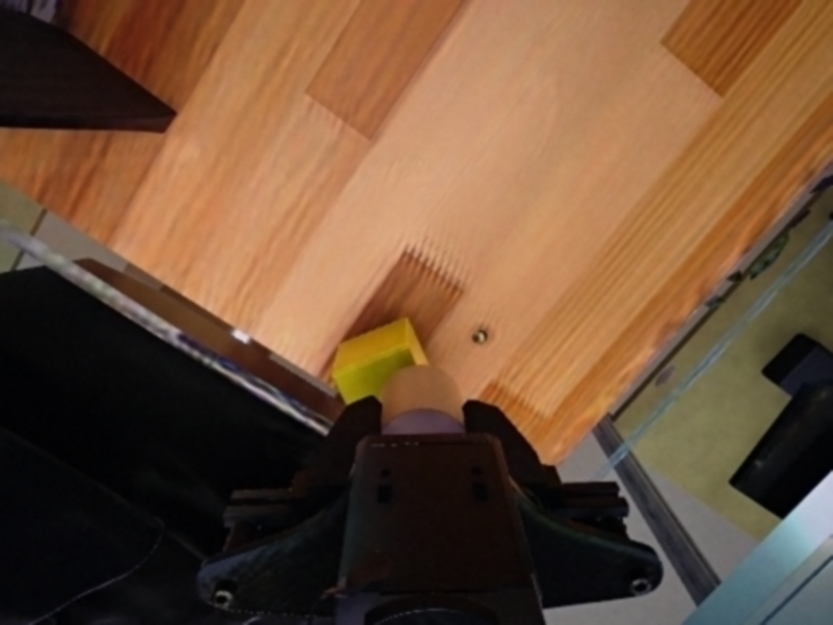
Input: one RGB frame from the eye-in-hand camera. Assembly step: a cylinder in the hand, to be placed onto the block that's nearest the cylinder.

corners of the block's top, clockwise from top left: [329, 374], [407, 343], [437, 410], [362, 438]
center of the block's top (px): [384, 392]
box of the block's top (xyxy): [329, 343, 437, 438]
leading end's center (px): [421, 401]
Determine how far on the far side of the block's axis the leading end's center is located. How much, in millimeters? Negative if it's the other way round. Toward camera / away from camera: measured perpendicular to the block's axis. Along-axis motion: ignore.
0.6
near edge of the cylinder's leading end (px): [421, 363]
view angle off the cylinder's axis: 29.2°
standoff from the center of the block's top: 6.0 mm
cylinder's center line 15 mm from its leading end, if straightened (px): [422, 423]
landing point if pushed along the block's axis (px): [420, 394]
